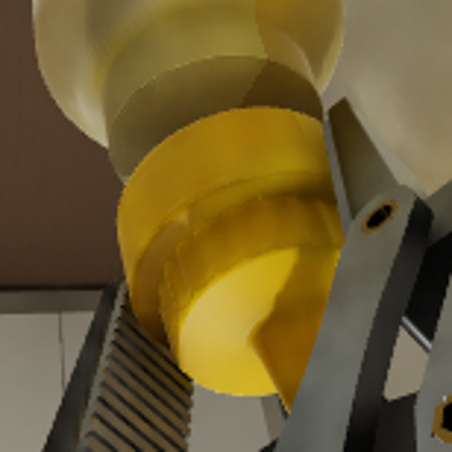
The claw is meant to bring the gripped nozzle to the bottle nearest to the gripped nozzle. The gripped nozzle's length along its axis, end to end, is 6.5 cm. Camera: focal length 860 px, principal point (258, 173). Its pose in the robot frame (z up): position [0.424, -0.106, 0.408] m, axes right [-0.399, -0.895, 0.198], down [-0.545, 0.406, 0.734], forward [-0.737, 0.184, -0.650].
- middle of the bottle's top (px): (218, 140)
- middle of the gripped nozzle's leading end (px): (240, 208)
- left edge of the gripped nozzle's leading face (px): (120, 244)
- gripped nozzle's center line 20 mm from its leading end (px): (264, 274)
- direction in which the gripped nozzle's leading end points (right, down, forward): [-0.25, -0.62, 0.74]
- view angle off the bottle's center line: 47°
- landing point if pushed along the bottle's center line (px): (226, 150)
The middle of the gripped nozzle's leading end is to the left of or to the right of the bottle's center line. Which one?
right
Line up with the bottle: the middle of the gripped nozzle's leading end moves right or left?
left
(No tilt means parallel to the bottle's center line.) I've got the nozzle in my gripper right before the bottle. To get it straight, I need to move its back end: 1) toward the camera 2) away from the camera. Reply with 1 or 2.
2
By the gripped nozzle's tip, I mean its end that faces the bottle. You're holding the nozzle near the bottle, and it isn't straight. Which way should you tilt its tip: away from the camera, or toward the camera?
toward
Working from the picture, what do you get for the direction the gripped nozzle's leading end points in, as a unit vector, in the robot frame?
[-0.11, 0.11, -0.99]
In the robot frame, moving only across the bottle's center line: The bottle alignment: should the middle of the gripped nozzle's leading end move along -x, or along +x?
+x
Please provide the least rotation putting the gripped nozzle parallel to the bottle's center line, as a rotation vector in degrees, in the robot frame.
[-7, -6, 0]
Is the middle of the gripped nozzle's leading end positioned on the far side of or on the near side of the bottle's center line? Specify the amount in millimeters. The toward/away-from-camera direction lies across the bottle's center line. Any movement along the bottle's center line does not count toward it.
4 mm to the far side
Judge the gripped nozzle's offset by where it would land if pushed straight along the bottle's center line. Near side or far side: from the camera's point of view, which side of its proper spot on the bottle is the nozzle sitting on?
Far side
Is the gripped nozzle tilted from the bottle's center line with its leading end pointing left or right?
left
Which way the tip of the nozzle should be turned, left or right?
It should be turned to the right.
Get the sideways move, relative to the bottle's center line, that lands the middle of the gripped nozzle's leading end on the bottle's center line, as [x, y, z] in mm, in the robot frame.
[4.0, 0.1, 0.0]
